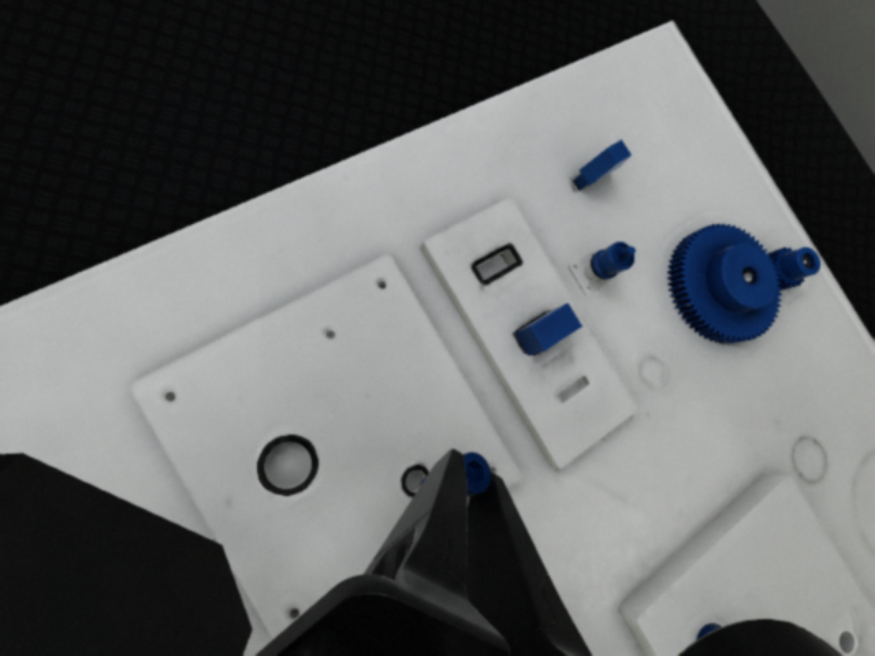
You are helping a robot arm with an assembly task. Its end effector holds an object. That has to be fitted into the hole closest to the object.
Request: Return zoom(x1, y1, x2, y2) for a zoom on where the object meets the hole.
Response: zoom(370, 430, 510, 570)
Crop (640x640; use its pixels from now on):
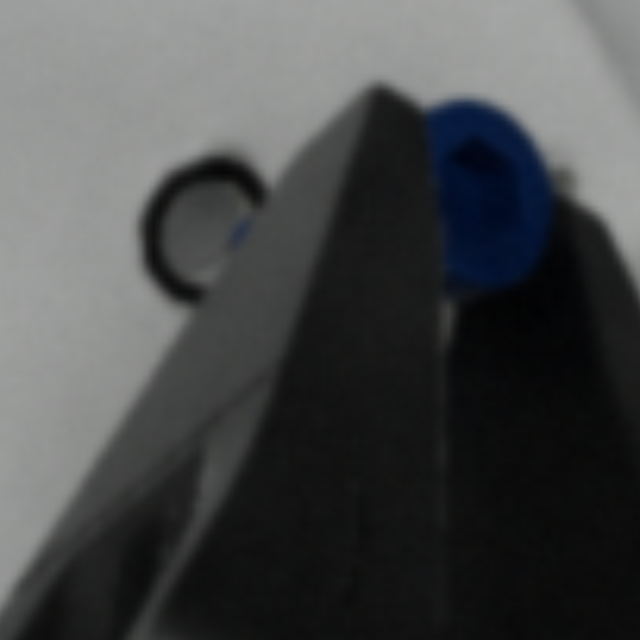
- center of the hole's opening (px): (210, 233)
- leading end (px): (271, 263)
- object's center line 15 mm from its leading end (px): (378, 226)
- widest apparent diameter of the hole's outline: 107 px
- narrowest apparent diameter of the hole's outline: 99 px
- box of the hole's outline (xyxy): [160, 180, 260, 286]
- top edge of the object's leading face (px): (264, 209)
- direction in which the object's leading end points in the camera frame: [-0.52, 0.42, 0.74]
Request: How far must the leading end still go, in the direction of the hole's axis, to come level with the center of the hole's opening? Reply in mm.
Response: Can't tell exactly when looking along the axis: probably 9 to 30 mm. A look from the side would help.
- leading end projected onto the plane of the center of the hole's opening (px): (210, 229)
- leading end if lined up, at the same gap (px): (272, 268)
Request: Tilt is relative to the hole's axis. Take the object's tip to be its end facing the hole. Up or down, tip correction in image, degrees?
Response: Up 16°
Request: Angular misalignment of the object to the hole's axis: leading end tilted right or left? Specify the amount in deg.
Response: left, 18°
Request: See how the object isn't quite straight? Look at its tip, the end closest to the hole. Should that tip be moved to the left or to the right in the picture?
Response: Right
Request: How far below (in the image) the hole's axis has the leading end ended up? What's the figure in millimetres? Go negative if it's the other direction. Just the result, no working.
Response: -0.3
